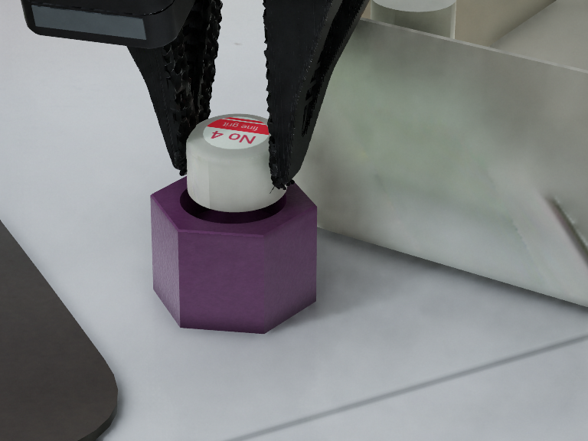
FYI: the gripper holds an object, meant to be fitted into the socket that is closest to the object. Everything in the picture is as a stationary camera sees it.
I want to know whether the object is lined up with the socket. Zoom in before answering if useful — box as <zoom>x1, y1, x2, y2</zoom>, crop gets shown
<zoom>150, 100, 340, 290</zoom>
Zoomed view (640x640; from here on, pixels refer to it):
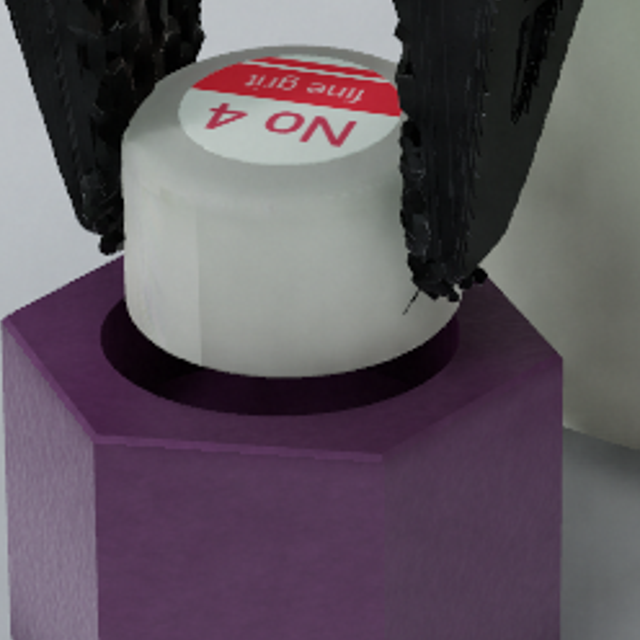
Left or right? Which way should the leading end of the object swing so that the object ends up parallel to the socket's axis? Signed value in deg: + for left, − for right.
+1
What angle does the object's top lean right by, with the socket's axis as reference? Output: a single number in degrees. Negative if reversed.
-1
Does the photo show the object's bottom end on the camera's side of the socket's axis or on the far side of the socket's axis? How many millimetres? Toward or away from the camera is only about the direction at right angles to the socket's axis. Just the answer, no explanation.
Far side, 3.2 mm
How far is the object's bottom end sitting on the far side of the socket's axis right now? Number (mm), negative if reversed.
+3.2
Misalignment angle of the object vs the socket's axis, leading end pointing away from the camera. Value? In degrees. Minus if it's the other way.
+4
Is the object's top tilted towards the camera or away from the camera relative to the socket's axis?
Towards
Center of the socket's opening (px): (280, 333)
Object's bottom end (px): (294, 292)
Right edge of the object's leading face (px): (463, 286)
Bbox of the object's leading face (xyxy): [127, 208, 462, 379]
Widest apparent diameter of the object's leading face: 335 px
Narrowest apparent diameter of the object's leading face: 170 px
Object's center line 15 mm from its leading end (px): (288, 146)
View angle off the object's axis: 60°
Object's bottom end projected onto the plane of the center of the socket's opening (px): (294, 317)
